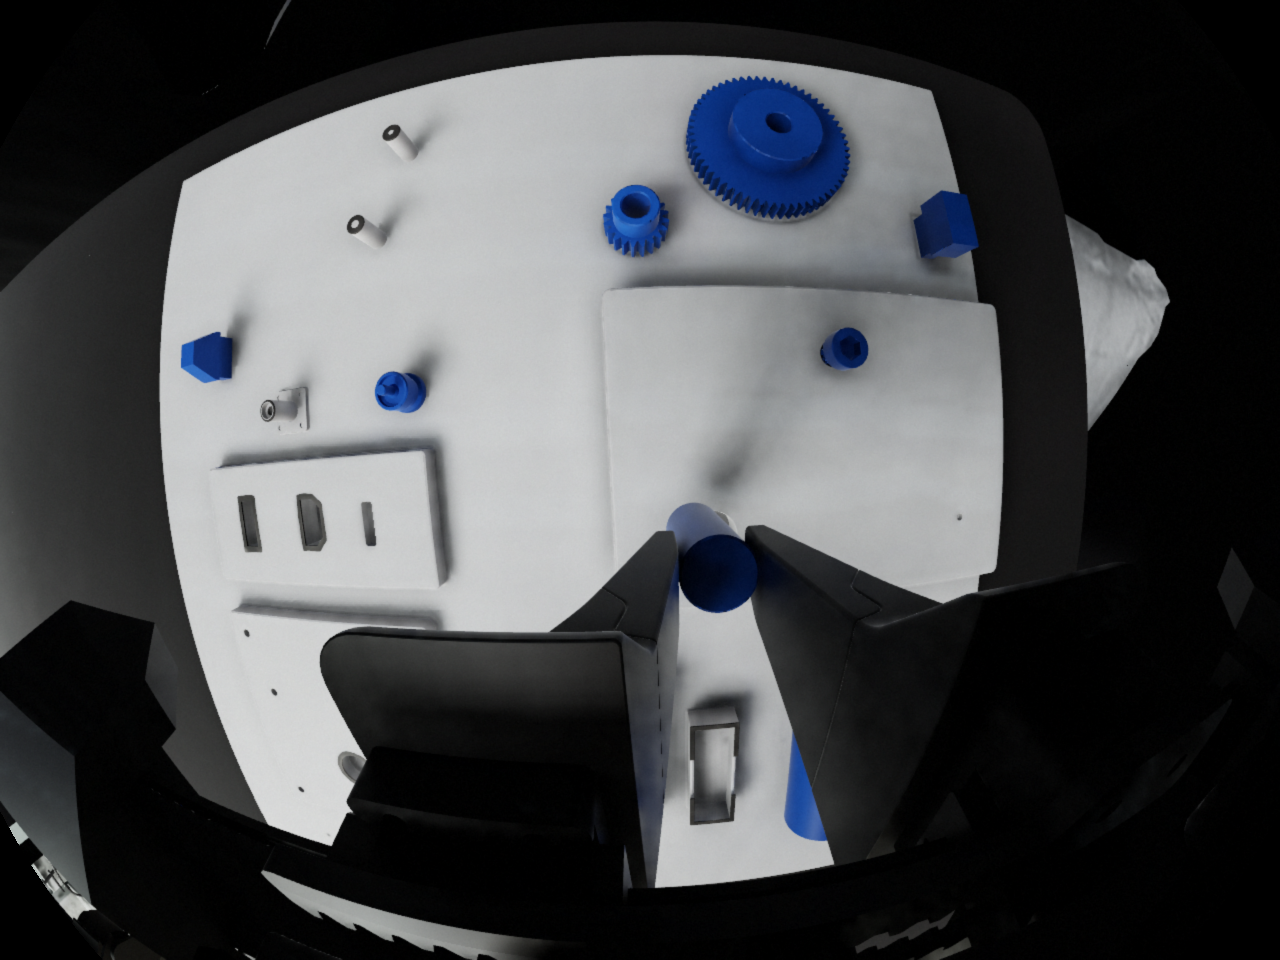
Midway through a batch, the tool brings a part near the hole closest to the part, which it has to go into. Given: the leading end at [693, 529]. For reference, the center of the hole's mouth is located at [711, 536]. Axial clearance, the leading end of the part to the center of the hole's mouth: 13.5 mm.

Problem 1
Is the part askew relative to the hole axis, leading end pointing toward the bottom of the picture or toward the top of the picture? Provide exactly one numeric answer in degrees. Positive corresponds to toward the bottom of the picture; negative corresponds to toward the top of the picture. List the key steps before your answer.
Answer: Leading end at [693, 529]
30 mm back along its center line: [706, 552]
If it were straight, that would be at [707, 556]
The difference has a component of 3.3 px toward the top of the picture
At about 4.12 px/mm, that's 3.3 / 4.12 = 0.8 mm
Its tail end leans asin(0.8 / 30) = 2° that way, so its leading end points toward the bottom of the picture
=> +2
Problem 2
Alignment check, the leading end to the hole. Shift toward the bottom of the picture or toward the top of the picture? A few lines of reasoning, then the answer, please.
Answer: Leading end at [693, 529], hole at [711, 536]
Gap along the axis ≈ 13.5 mm
Pushed straight in, it lands at [688, 520]
Its miss has a component of 16.0 px toward the top of the picture
Scale that way ≈ 3.04 px/mm
Offset = 16.0 / 3.04 = 5.3 mm
=> down
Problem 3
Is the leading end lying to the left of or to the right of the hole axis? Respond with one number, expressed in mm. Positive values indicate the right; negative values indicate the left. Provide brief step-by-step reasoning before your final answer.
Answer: Leading end at [693, 529], hole at [711, 536]
Gap along the axis ≈ 13.5 mm
Pushed straight in, it lands at [688, 520]
Its miss has a component of 23.1 px to the left
Scale that way ≈ 3.08 px/mm
Offset = 23.1 / 3.08 = 7.5 mm
=> -7.5
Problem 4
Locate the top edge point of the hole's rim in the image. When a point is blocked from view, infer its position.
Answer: [712, 510]
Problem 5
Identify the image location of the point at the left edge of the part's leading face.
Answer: [665, 529]
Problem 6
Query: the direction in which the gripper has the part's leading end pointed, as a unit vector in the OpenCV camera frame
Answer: [0.00, -0.08, 1.00]
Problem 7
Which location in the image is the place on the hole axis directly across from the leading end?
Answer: [718, 546]
